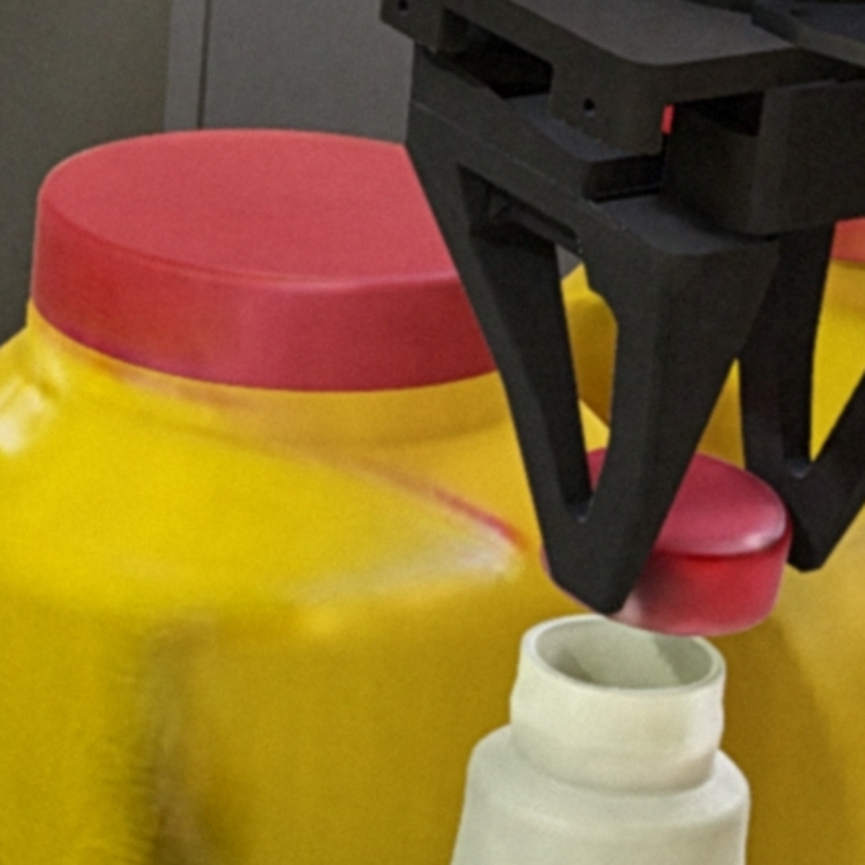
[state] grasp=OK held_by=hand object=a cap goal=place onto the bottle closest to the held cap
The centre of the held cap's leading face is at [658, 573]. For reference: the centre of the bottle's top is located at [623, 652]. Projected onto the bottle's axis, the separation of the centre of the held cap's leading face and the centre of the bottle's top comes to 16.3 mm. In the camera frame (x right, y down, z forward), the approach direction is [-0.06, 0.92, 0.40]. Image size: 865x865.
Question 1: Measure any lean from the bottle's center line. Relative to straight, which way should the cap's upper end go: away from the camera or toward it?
Its upper end should go away from the camera.

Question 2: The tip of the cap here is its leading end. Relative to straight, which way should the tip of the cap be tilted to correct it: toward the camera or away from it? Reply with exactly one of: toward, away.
toward

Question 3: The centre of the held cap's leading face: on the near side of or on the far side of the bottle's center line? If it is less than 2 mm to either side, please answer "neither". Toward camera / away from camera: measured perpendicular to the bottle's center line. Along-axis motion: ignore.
Near side

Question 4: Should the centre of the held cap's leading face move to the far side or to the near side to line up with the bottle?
Far side

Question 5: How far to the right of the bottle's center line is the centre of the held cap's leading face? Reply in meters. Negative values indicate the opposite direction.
+0.0041

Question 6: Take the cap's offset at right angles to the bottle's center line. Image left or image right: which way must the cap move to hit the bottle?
Image left

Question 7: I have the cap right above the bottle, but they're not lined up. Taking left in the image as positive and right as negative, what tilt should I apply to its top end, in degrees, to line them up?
5°
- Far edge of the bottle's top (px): [628, 614]
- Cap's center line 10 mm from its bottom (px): [670, 519]
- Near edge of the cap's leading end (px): [650, 632]
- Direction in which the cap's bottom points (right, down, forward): [-0.13, 0.85, 0.52]
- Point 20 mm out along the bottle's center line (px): [636, 537]
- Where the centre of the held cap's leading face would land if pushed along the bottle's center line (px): [647, 667]
